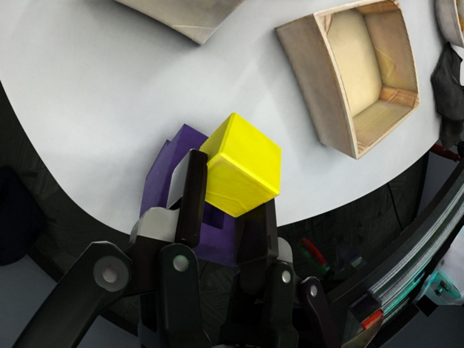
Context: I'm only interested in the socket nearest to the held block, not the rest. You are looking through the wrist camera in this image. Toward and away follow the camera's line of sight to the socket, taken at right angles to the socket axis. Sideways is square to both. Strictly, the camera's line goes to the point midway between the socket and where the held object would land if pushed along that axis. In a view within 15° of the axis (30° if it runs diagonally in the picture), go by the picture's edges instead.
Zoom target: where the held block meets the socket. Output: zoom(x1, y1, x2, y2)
zoom(100, 110, 270, 280)
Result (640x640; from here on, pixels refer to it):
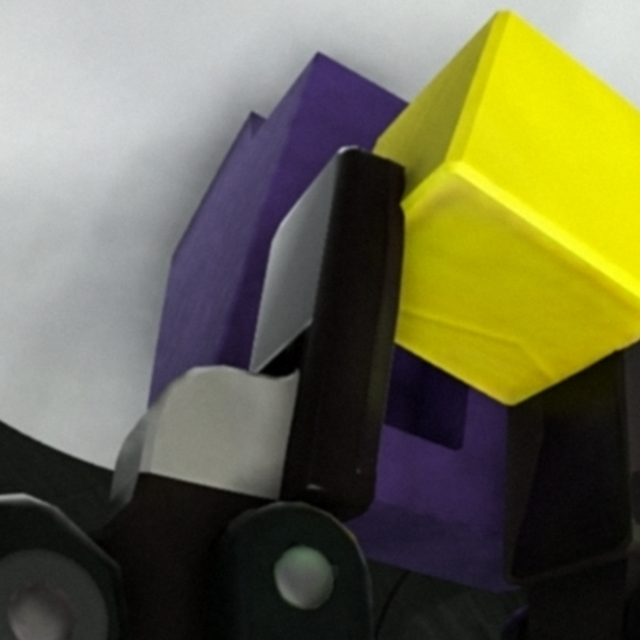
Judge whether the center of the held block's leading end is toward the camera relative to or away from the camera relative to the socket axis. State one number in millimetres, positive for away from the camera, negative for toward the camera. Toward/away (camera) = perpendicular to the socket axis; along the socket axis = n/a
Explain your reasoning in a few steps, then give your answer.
Leading end at (439, 271), socket at (386, 331)
Gap along the axis ≈ 19.5 mm
Pushed straight in, it lands at (367, 326)
Its miss has a component of 12.0 px toward the camera
Scale that way ≈ 5.21 px/mm
Offset = 12.0 / 5.21 = 2.3 mm
Answer: -2.3
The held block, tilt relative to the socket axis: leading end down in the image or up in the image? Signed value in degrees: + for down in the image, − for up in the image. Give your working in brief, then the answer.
Leading end at (439, 271)
30 mm back along its center line: (593, 152)
If it were straight, that would be at (594, 154)
The difference has a component of 2.0 px up in the image
At about 9.25 px/mm, that's 2.0 / 9.25 = 0.2 mm
Its rear end leans asin(0.2 / 30) = 0° that way
Answer: 0
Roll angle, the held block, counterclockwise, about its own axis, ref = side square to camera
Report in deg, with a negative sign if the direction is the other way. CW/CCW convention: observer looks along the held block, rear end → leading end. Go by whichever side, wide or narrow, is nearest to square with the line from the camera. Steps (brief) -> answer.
Across its leading end, its midline runs from (344, 211) to (527, 326)
Square to the camera, that would run from (370, 181) to (509, 361)
So it's rolled about 27° counterclockwise
Answer: 27
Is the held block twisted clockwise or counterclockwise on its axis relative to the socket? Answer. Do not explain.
clockwise
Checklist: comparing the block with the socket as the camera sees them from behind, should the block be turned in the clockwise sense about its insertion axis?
No
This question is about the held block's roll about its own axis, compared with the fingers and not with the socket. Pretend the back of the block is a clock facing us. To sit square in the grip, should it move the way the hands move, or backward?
It should move backward, 12°.
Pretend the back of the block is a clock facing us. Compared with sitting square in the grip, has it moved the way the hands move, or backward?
It has moved the way the hands move, 12°.
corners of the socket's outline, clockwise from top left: (315, 210), (480, 292), (461, 453), (270, 378)
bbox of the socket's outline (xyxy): [270, 210, 480, 453]
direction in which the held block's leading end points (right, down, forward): [-0.60, 0.45, 0.66]
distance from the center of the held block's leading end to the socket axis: 3.3 mm
